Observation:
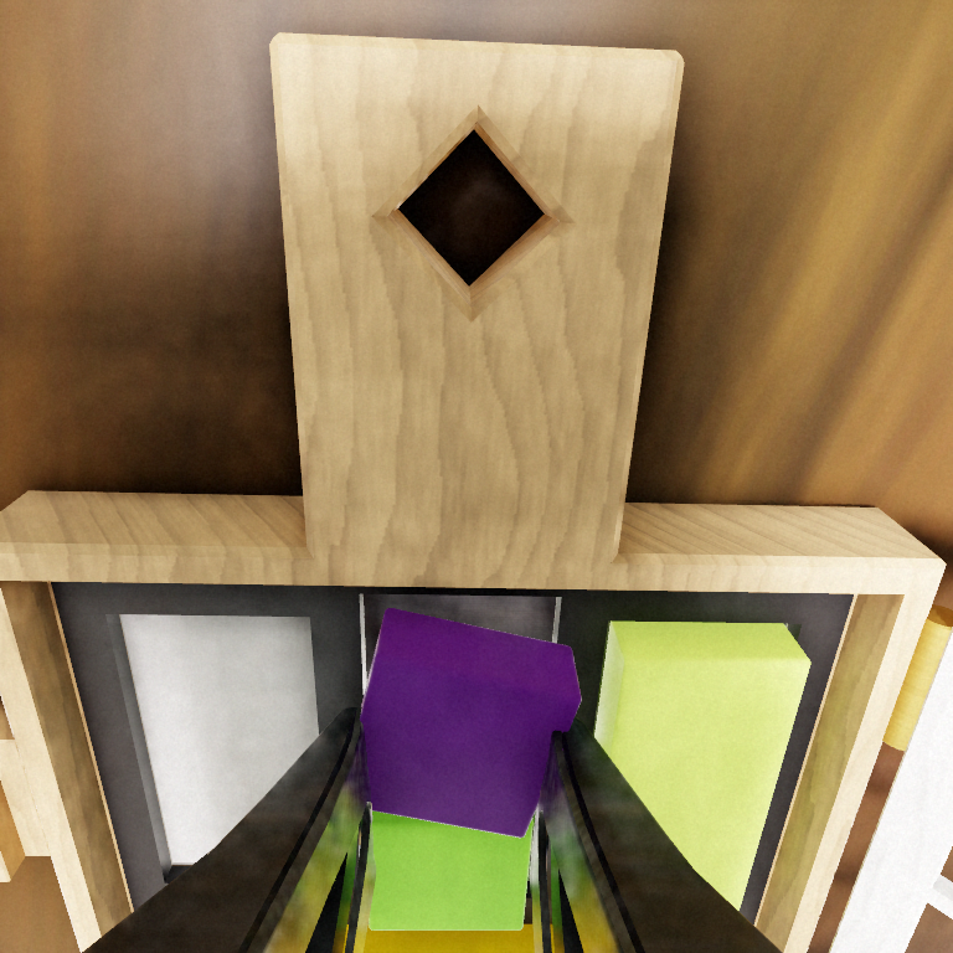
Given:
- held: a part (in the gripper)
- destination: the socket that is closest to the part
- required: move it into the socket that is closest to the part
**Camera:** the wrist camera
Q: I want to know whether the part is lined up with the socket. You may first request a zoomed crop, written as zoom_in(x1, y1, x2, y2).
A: zoom_in(300, 520, 650, 870)
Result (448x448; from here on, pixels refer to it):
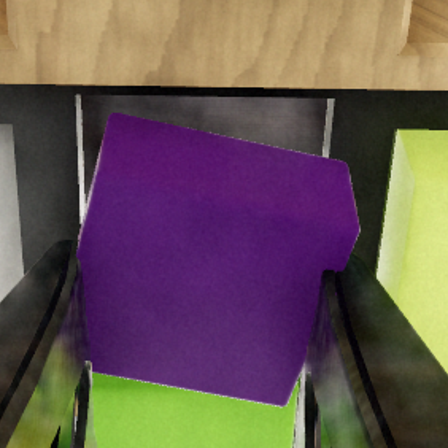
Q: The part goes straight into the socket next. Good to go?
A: No. Roll the part 13 deg counterclockwise, as seen from its rear end. Then push it straight in.
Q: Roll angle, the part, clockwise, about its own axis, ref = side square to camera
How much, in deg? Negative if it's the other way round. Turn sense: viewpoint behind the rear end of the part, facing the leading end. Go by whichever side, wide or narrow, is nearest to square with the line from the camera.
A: +12
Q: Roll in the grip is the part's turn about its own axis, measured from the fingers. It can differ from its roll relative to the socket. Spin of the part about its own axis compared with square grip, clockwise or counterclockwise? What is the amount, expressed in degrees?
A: clockwise, 12 deg
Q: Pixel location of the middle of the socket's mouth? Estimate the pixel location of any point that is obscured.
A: [202, 199]
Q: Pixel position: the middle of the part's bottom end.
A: [201, 226]
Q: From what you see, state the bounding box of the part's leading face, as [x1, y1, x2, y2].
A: [65, 107, 349, 331]
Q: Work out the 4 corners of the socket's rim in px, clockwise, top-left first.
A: [74, 93], [335, 97], [316, 293], [82, 291]
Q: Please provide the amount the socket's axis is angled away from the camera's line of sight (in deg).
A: 40 deg
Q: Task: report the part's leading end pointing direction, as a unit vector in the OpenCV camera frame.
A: [0.00, -0.42, 0.91]
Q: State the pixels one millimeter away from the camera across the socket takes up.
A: 6.6
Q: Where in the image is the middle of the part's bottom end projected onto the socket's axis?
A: [202, 227]
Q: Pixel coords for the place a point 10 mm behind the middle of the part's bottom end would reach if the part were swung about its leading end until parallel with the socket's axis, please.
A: [201, 292]
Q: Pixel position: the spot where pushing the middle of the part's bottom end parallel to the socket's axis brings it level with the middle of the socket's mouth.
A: [201, 199]
